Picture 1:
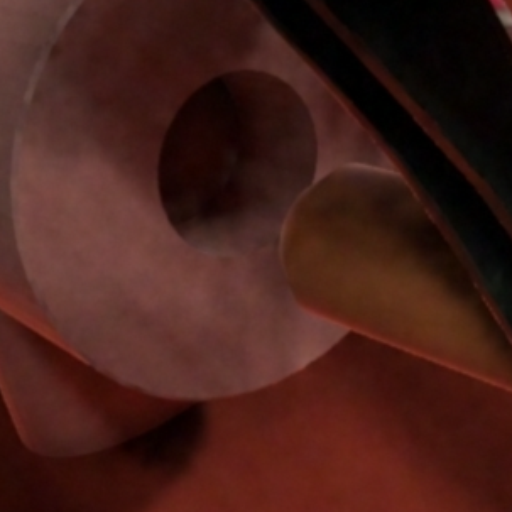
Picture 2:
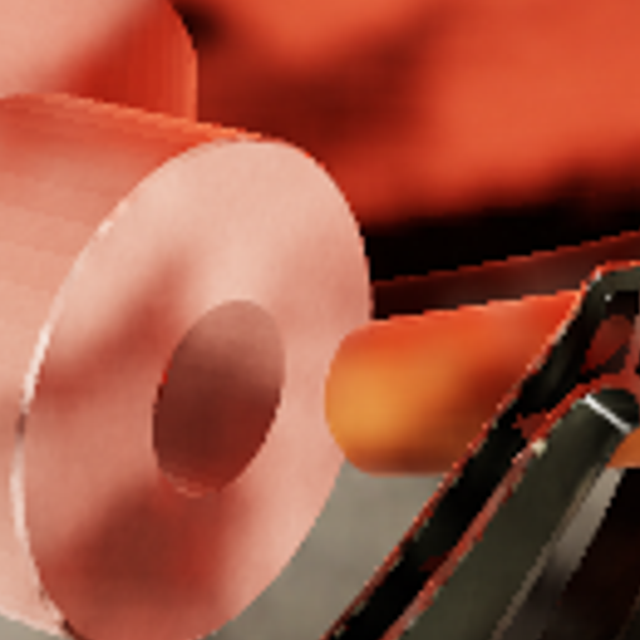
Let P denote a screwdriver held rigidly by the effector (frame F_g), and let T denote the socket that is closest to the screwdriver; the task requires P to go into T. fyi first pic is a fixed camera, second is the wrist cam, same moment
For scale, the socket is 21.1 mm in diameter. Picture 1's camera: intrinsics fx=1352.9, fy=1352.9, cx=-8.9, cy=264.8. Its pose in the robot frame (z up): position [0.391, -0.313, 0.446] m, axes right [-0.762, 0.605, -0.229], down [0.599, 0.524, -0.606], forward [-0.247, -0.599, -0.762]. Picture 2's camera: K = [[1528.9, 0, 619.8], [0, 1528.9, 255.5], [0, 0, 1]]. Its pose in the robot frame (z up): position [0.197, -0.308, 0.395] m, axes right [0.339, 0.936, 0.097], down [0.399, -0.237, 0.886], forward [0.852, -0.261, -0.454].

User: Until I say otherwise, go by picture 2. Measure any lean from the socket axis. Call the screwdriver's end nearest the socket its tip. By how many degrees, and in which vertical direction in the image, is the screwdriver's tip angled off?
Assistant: 16° down
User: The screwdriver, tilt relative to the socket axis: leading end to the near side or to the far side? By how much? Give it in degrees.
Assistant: 11° to the far side
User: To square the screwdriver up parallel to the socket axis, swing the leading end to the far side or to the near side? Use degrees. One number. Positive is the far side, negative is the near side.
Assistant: -11
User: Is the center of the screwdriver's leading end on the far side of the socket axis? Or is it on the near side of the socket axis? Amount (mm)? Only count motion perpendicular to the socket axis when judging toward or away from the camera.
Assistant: 3.3 mm to the far side
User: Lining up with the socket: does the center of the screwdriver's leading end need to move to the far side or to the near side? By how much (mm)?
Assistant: 3.3 mm to the near side
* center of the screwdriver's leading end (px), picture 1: (304, 229)
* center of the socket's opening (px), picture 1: (239, 164)
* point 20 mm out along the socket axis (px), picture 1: (355, 198)
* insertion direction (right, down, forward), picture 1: [-0.40, -0.23, 0.88]
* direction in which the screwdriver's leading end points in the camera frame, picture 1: [-0.67, -0.28, 0.68]
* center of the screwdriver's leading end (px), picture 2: (348, 402)
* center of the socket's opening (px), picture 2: (222, 397)
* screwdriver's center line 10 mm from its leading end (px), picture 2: (425, 394)
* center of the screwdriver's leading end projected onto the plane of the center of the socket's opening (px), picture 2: (249, 374)
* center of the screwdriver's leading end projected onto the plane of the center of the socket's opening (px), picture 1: (233, 205)
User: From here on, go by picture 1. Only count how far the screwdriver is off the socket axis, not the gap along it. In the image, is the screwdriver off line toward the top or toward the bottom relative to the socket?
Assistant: Toward the bottom
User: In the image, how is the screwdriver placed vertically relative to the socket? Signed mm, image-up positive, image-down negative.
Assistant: -4.5 mm
